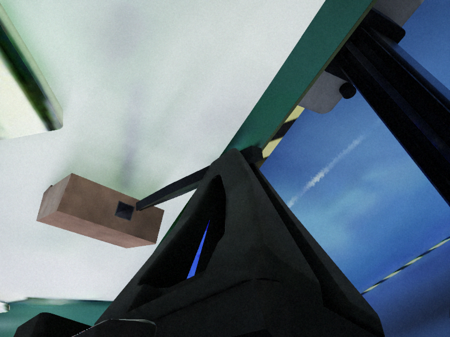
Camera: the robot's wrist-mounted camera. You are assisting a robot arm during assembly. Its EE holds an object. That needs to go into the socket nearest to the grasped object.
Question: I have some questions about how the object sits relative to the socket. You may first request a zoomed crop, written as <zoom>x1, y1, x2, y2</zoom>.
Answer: <zoom>90, 160, 190, 260</zoom>
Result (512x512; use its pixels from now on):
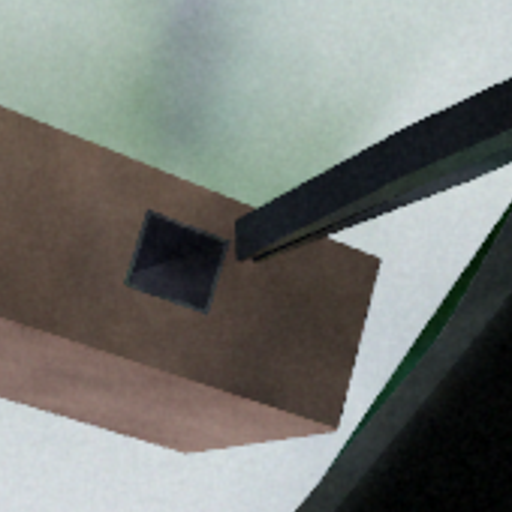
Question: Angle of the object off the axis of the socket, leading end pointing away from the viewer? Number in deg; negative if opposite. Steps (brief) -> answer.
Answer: Leading end at [246, 241]
30 mm back along its center line: [398, 172]
If it were straight, that would be at [390, 195]
The difference has a component of 15.9 px away from the viewer
At about 8.37 px/mm, that's 15.9 / 8.37 = 1.9 mm
Its tail end leans asin(1.9 / 30) = 4° that way, so its leading end points toward the viewer
So: -4
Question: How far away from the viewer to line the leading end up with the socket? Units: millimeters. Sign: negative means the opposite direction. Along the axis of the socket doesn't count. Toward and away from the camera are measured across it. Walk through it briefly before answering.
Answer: Leading end at [246, 241], socket at [177, 262]
Gap along the axis ≈ 27.2 mm
Pushed straight in, it lands at [141, 275]
Its miss has a component of 39.0 px toward the viewer
Scale that way ≈ 7.56 px/mm
Offset = 39.0 / 7.56 = 5.2 mm
So: 5.2
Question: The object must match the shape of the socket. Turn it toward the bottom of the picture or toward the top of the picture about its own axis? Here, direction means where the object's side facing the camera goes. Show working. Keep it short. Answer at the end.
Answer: Across its leading end, its midline runs from [245, 221] to [247, 262]
Matched to the socket, that would run from [251, 222] to [241, 261]
So it's rolled about 17° toward the bottom of the picture
So: up
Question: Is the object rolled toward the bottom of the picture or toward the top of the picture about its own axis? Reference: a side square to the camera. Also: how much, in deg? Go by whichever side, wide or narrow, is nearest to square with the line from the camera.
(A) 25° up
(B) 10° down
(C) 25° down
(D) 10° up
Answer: A
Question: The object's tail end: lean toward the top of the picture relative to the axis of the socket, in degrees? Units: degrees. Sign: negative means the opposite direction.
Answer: 4
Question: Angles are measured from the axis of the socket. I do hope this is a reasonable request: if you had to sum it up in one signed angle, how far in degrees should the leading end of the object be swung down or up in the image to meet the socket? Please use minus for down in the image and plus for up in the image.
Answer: +4°
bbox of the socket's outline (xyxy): [128, 214, 225, 309]
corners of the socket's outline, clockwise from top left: [150, 214], [225, 242], [205, 309], [128, 282]
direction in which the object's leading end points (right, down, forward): [-0.68, 0.31, 0.66]
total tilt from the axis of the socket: 5°
